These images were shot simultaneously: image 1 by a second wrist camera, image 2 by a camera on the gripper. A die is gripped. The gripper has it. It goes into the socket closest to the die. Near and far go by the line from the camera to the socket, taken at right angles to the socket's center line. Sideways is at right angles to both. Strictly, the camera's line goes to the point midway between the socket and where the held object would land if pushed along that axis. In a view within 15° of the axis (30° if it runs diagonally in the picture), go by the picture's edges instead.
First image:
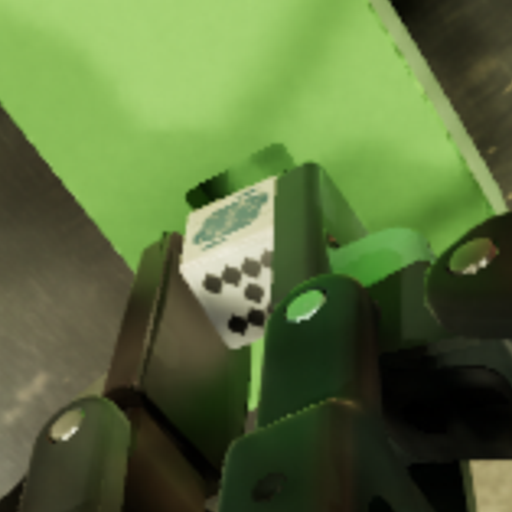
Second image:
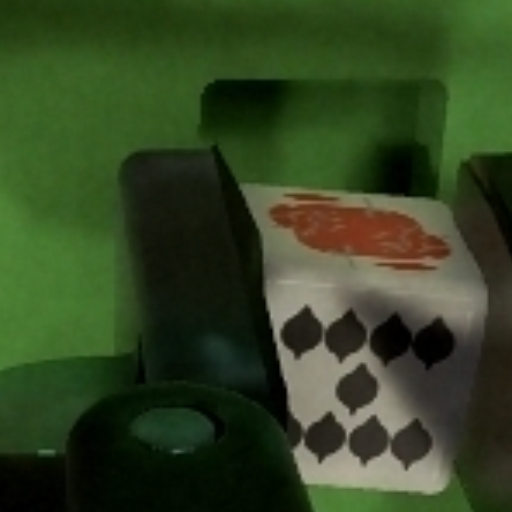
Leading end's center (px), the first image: (257, 233)
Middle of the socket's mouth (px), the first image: (260, 211)
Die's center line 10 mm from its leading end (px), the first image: (255, 269)
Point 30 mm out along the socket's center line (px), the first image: (255, 318)
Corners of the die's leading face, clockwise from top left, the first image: (184, 212), (282, 169), (328, 253), (234, 292)
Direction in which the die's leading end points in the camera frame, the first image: [0.05, -0.54, 0.84]
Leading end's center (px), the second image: (319, 287)
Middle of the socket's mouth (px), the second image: (316, 193)
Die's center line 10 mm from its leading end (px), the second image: (341, 349)
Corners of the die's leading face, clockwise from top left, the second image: (225, 176), (450, 195), (408, 394), (193, 377)
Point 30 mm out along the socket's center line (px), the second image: (383, 377)
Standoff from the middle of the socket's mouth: 11.5 mm
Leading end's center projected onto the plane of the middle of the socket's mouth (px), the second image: (297, 222)
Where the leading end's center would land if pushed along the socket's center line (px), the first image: (259, 197)
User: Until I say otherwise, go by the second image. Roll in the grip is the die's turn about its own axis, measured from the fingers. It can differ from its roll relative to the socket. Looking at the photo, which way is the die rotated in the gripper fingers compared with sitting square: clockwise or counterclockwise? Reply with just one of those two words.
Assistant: clockwise
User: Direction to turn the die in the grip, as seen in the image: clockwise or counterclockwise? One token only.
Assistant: counterclockwise
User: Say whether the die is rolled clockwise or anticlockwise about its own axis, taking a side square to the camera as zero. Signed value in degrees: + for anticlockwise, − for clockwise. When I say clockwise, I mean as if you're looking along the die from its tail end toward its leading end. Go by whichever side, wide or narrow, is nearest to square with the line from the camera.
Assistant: -27
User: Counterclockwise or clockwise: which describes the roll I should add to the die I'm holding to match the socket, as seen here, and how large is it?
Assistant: Counterclockwise, 6°.
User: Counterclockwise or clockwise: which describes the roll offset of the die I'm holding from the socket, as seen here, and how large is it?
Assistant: Clockwise, 6°.
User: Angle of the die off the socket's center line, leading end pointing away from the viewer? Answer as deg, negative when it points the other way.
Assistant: 1
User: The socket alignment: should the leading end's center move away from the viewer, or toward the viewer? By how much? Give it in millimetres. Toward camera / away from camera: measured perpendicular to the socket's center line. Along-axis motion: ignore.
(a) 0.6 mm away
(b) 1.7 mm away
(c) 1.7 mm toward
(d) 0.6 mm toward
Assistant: c
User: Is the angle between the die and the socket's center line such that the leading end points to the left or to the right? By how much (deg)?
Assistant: 0°
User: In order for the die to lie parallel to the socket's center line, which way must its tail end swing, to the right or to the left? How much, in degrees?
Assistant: 0°
